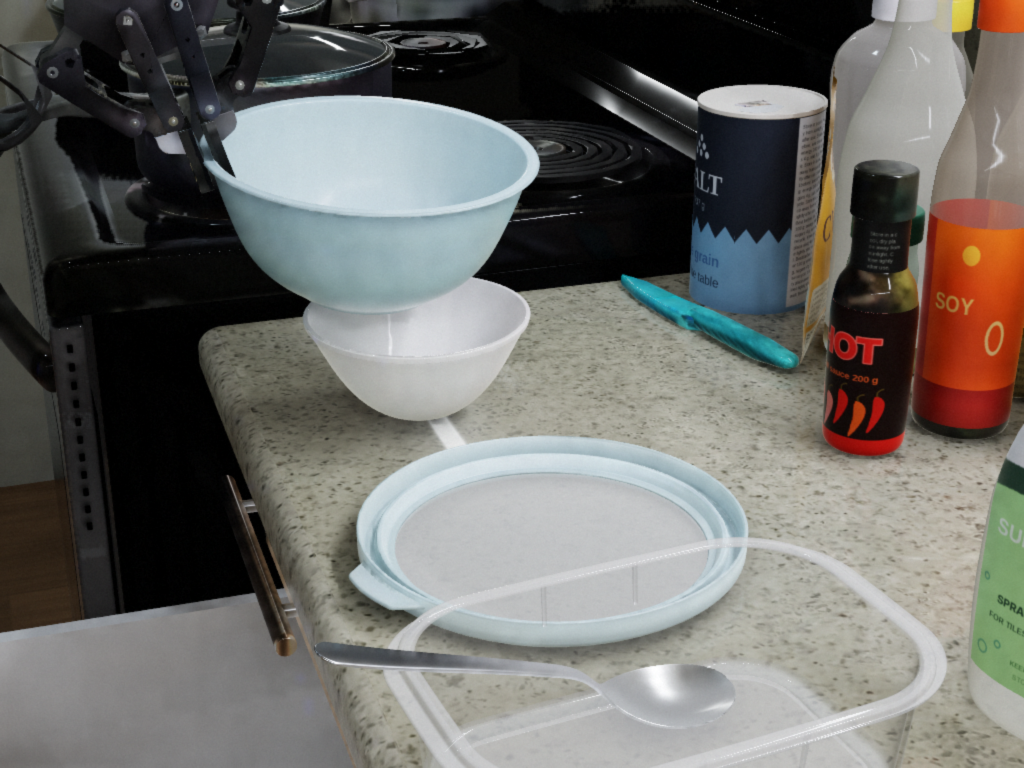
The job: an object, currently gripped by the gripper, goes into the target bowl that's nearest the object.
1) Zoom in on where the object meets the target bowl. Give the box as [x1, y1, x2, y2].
[0, 0, 610, 610]
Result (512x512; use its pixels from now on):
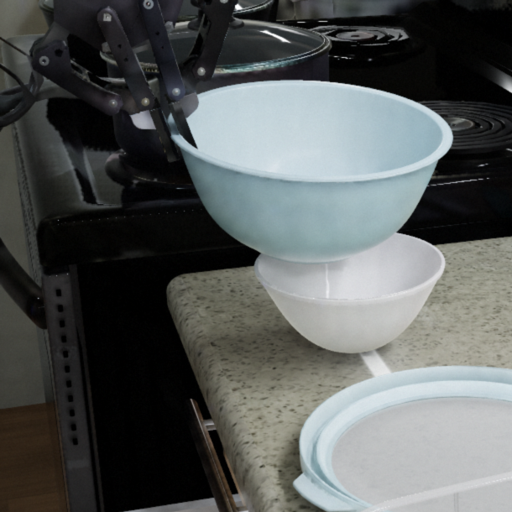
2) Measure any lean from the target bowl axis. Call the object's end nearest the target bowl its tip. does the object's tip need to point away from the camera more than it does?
no
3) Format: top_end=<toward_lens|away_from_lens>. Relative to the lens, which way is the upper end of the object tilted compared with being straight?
top_end=toward_lens
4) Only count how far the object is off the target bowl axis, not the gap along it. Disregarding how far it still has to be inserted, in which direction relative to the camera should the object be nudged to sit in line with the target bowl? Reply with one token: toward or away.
toward
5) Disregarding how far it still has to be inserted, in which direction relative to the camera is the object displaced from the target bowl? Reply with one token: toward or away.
away
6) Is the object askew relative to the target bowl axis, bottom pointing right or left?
left
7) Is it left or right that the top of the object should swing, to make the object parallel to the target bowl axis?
left
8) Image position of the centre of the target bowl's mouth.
(349, 264)
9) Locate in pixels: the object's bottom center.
(307, 238)
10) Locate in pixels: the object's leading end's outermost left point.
(246, 236)
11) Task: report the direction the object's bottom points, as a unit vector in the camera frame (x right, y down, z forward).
[-0.08, 0.88, 0.47]
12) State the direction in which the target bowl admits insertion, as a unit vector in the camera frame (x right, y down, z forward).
[0.00, 0.92, 0.40]
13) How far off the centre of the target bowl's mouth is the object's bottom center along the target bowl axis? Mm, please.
12.4 mm
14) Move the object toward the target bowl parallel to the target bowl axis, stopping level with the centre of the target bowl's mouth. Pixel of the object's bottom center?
(307, 255)
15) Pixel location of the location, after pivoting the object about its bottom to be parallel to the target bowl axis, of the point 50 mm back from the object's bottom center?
(304, 168)
